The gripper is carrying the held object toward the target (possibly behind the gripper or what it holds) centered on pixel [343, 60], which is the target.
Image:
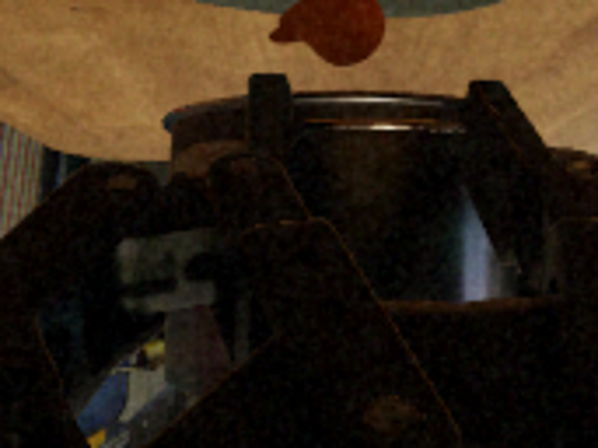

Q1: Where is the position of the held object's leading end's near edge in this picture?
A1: (343, 87)

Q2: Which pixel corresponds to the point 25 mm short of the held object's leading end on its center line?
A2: (342, 219)

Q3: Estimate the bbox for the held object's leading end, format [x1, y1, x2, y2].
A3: [162, 87, 523, 150]

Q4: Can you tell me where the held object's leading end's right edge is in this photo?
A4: (522, 123)

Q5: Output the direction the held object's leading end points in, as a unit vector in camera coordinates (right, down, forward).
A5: [0.02, -0.96, 0.28]

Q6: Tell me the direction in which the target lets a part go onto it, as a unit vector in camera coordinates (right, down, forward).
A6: [0.03, -0.96, 0.29]

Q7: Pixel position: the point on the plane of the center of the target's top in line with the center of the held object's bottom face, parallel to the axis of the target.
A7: (343, 58)

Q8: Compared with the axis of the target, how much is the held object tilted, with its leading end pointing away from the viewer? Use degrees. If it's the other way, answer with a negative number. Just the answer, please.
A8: -1

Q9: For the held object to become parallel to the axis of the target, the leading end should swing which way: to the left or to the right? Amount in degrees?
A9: 0°

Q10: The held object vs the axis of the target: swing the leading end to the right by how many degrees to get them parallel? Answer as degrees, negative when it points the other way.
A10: 0

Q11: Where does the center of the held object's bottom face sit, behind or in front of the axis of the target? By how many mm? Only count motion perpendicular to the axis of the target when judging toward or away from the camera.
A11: Unclear from this view: somewhere between 16.0 mm in front and 0.0 mm. I'd look again from closer, or from another side.
